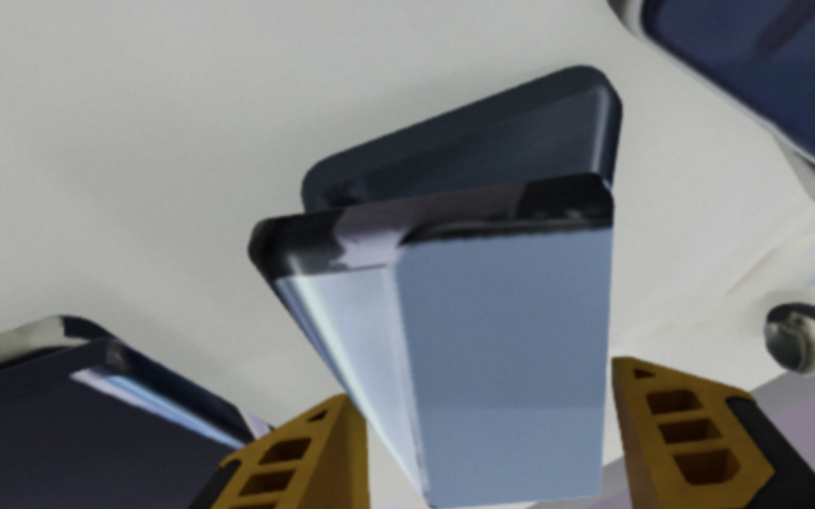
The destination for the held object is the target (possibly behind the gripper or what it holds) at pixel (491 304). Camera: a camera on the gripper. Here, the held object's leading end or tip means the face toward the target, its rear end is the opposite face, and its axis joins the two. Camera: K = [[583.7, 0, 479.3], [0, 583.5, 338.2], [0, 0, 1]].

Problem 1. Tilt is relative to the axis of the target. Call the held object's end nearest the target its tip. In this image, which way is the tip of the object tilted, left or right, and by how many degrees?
Right, 13 degrees
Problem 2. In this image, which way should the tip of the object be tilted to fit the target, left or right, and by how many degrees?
Left, 13 degrees
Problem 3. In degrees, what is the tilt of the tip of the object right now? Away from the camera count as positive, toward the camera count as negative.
+13°
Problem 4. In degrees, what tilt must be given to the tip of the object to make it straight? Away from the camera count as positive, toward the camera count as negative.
-13°
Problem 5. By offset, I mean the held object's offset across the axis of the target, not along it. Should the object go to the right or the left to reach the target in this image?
The right
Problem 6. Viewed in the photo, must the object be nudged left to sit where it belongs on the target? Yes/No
No
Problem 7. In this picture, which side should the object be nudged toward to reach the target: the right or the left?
It should be nudged toward the right.
